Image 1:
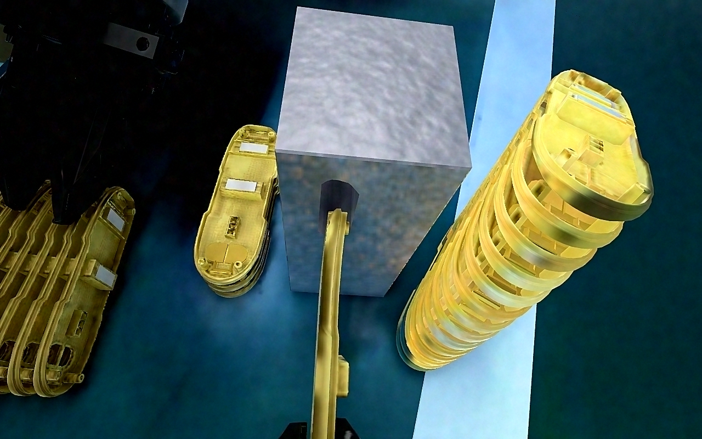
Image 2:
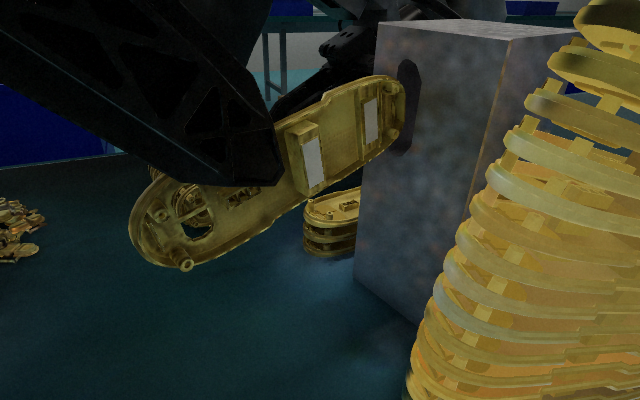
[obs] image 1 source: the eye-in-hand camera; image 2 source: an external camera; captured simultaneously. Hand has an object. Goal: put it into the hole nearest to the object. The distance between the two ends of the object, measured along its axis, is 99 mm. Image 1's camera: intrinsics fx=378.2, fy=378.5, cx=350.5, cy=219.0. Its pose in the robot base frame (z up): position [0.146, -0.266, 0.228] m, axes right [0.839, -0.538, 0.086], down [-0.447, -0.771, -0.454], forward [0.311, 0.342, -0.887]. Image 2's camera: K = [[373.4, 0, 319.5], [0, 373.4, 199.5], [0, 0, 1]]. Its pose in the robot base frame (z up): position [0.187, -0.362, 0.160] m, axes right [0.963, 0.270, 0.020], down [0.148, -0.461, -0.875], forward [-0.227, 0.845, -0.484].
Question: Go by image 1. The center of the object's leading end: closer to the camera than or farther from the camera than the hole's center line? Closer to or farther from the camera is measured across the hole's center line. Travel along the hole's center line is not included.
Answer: closer

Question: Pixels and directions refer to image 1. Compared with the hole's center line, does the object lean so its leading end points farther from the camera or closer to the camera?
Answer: closer

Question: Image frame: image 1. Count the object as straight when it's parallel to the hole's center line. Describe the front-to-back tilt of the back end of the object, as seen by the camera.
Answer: Leaning away from the camera

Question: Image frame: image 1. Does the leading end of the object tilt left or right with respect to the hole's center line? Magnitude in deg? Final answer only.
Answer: 0°
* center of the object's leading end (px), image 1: (337, 212)
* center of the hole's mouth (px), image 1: (337, 211)
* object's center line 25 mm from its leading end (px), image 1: (332, 295)
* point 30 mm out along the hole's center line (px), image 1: (331, 305)
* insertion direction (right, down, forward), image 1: [0.03, -0.89, 0.46]
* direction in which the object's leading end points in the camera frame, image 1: [0.04, -0.96, 0.26]
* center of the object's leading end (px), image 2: (401, 104)
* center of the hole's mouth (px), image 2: (404, 111)
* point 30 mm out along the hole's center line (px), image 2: (345, 126)
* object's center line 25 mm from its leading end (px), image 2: (353, 131)
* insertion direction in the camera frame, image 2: [0.77, -0.29, 0.57]
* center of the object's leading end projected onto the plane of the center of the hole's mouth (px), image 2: (405, 103)
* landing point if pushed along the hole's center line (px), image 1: (337, 207)
